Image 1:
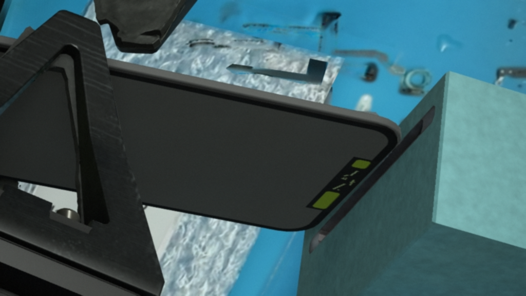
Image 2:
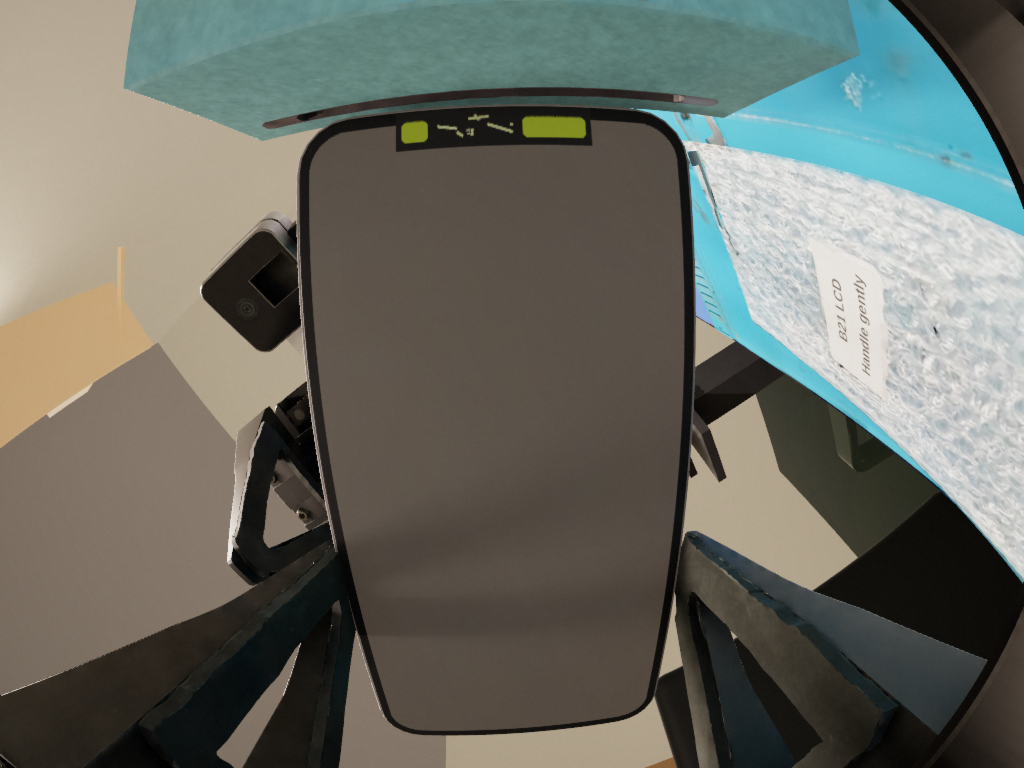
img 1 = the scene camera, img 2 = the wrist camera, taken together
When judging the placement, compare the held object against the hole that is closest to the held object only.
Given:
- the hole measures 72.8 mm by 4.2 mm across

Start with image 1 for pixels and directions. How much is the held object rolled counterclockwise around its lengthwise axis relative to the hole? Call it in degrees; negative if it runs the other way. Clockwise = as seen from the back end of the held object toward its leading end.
-1

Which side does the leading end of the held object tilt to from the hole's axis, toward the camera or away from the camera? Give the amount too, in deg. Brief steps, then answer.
Leading end at [358, 182]
50 mm back along its center line: [182, 147]
If it were straight, that would be at [183, 131]
The difference has a component of 2.4 px toward the camera
At about 0.77 px/mm, that's 2.4 / 0.77 = 3.1 mm
Its back end leans asin(3.1 / 50) = 4° that way, so its leading end points away from the camera
Answer: away, 4 degrees

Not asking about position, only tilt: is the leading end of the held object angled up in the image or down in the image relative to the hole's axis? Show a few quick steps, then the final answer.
Leading end at [358, 182]
50 mm back along its center line: [182, 147]
If it were straight, that would be at [183, 131]
The difference has a component of 15.3 px down in the image
At about 3.82 px/mm, that's 15.3 / 3.82 = 4.0 mm
Its back end leans asin(4.0 / 50) = 5° that way, so its leading end points up in the image
Answer: up
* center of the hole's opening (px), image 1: [367, 184]
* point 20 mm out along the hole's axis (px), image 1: [298, 164]
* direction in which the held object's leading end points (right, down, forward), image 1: [0.94, 0.19, 0.30]
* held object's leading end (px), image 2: [492, 105]
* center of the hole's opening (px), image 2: [490, 93]
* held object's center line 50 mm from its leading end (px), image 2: [503, 381]
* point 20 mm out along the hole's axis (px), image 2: [495, 197]
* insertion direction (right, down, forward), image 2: [-0.05, -0.96, -0.29]
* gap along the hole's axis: 2.6 mm
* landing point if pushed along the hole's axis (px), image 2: [491, 92]
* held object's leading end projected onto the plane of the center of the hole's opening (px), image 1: [367, 185]
